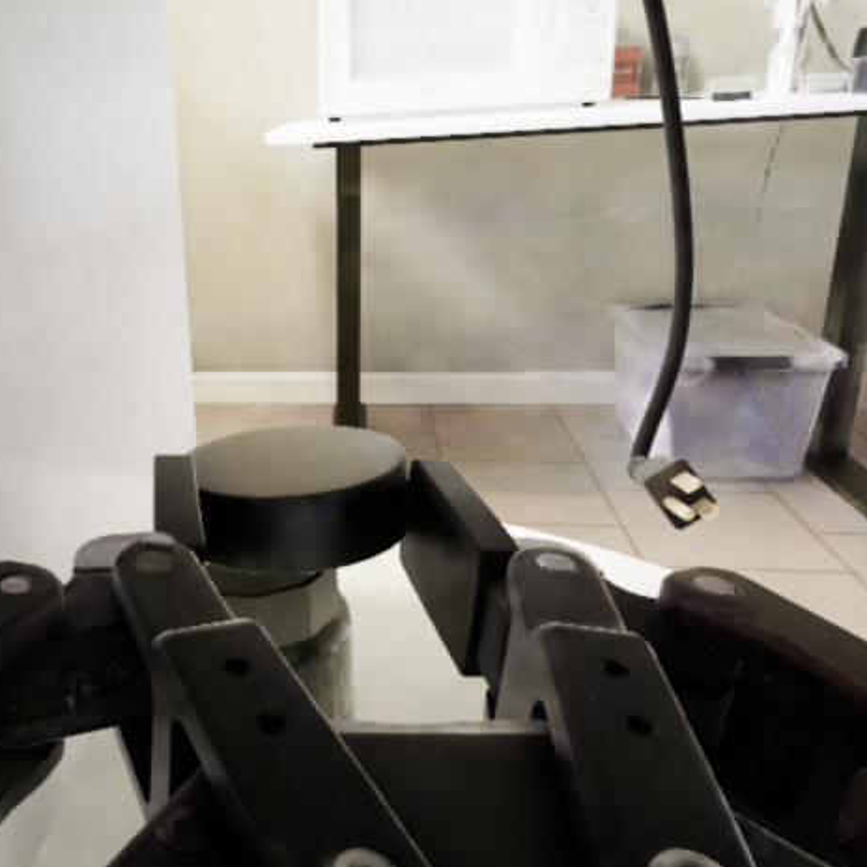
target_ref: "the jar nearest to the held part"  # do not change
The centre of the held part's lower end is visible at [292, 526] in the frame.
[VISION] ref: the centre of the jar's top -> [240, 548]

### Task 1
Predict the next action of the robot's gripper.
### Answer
Tilt the held part's tail end 3 degrees right and 4 degrees to the near side, pivoting on its bottom. Shift the held part 10 mm left. Then guide it straight on.

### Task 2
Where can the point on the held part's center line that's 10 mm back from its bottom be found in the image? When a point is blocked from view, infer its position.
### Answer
[288, 478]

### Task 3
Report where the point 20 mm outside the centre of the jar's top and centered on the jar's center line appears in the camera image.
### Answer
[236, 454]

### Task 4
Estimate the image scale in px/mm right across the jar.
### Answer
5.1

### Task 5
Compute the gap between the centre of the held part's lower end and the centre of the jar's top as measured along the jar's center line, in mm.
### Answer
5 mm

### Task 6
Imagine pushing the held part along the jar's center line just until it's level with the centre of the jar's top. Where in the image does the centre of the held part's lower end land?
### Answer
[293, 547]

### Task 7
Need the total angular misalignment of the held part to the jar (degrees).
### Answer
5 degrees
